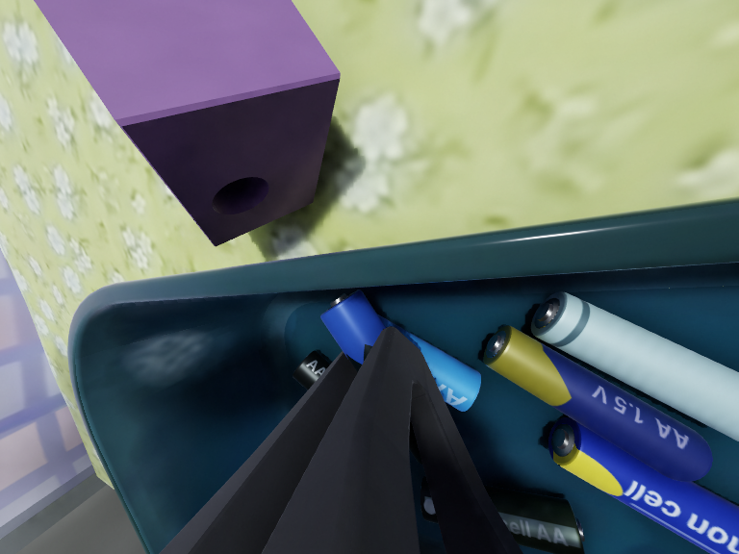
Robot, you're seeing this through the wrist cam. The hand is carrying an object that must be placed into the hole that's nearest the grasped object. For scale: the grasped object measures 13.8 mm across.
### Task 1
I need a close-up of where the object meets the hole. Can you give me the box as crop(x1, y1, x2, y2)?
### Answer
crop(200, 160, 440, 400)
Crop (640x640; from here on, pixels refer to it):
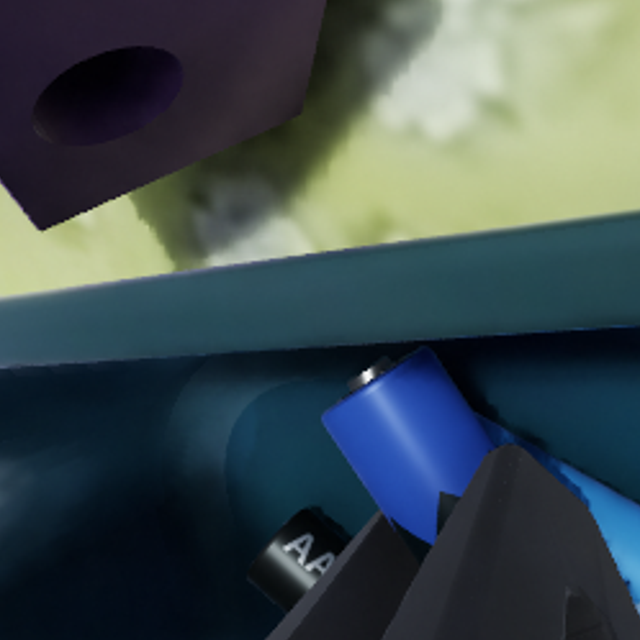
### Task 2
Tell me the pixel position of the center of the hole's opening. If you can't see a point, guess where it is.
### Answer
(112, 99)
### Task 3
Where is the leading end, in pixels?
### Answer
(366, 368)
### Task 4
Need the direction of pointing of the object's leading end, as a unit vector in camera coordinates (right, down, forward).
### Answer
[-0.56, -0.83, 0.01]
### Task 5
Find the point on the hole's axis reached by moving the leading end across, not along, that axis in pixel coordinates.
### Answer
(316, 400)
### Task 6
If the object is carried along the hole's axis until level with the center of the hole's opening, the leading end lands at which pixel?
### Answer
(179, 92)
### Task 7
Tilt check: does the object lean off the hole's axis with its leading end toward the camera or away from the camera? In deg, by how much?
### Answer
0°
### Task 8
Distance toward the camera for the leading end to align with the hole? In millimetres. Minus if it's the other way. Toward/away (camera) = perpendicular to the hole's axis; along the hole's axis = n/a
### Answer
4.8
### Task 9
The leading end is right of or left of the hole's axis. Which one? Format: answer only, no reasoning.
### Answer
right
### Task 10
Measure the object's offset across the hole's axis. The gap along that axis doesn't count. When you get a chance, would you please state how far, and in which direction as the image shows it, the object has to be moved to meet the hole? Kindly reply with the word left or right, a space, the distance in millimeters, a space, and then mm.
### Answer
left 6.0 mm
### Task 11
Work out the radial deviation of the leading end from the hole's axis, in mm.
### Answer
7.7 mm
